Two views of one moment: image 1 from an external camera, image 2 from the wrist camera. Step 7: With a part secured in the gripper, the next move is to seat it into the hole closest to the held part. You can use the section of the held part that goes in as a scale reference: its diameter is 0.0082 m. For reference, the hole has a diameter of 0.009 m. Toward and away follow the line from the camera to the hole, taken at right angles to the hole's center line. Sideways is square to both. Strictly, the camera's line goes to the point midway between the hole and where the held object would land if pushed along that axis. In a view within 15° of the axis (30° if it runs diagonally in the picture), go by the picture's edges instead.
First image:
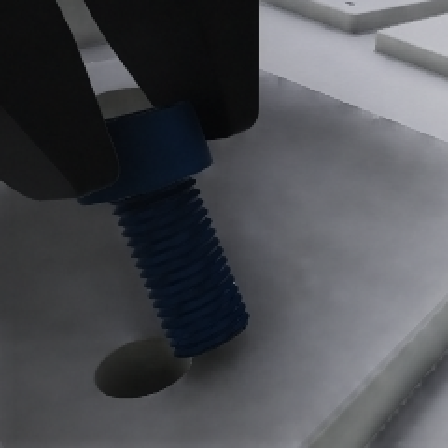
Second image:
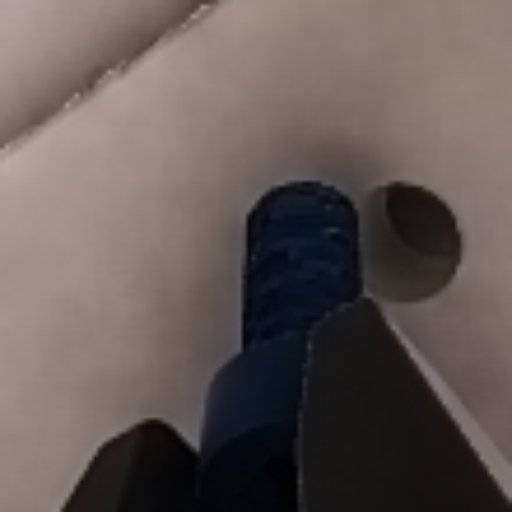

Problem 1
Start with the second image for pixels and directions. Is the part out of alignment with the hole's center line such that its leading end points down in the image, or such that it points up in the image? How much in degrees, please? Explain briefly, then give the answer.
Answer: Leading end at (302, 224)
10 mm back along its center line: (302, 310)
If it were straight, that would be at (260, 256)
The difference has a component of 55.4 px down in the image
At about 14.13 px/mm, that's 55.4 / 14.13 = 3.9 mm
Its back end leans asin(3.9 / 10) = 23° that way, so its leading end points up in the image
So: Up, 23 degrees
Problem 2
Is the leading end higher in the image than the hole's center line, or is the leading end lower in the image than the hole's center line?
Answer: Higher
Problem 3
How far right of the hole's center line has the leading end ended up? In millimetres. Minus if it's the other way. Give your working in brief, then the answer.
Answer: Leading end at (302, 224), hole at (401, 243)
Gap along the axis ≈ 3.5 mm
Pushed straight in, it lands at (315, 214)
Its miss has a component of 85.8 px left
Scale that way ≈ 13.01 px/mm
Offset = 85.8 / 13.01 = 6.6 mm
So: -6.6
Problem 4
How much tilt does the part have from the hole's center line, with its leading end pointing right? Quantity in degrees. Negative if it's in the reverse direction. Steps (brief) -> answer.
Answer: Leading end at (302, 224)
10 mm back along its center line: (302, 310)
If it were straight, that would be at (260, 256)
The difference has a component of 37.1 px right
At about 14.07 px/mm, that's 37.1 / 14.07 = 2.6 mm
Its back end leans asin(2.6 / 10) = 15° that way, so its leading end points left
So: -15
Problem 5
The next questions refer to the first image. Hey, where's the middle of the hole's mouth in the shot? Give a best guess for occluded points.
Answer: (145, 364)
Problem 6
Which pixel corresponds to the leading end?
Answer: (213, 337)
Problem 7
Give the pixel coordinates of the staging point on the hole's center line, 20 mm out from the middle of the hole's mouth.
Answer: (138, 223)
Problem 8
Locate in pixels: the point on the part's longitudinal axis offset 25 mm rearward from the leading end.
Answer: (133, 142)
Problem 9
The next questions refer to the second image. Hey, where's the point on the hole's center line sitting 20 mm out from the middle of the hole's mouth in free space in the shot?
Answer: (328, 315)
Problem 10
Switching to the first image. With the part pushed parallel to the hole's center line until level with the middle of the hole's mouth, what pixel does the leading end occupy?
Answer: (213, 358)
